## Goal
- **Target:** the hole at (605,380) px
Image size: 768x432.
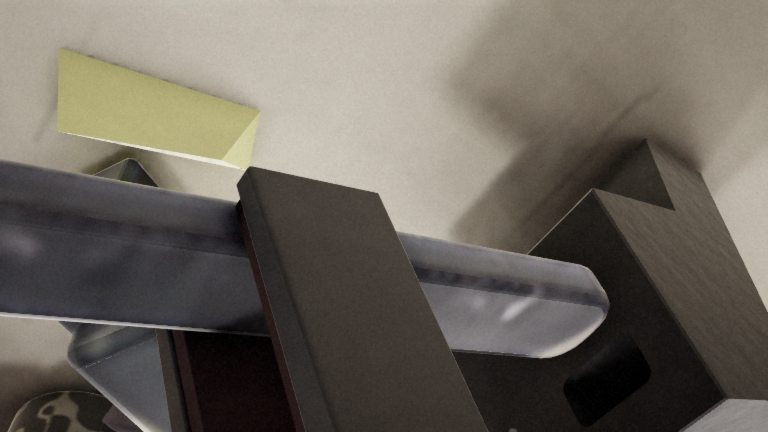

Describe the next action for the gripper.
Turn the held component 2° clockwise, as seen from its back end. Move the held component 1.17 cm down in the image and 0.22 cm farther from the camera. Then guide it straight in.
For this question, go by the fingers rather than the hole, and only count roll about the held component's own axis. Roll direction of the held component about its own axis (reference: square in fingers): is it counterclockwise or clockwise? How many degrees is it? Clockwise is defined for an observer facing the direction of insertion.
3° counterclockwise
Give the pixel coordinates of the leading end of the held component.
(584, 315)
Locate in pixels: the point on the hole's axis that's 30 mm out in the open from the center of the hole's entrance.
(494, 373)
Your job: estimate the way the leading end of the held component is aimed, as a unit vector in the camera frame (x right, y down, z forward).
[0.78, 0.15, 0.60]
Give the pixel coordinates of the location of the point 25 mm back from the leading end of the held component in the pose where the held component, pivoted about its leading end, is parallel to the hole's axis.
(487, 302)
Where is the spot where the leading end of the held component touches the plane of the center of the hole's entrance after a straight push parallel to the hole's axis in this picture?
(618, 319)
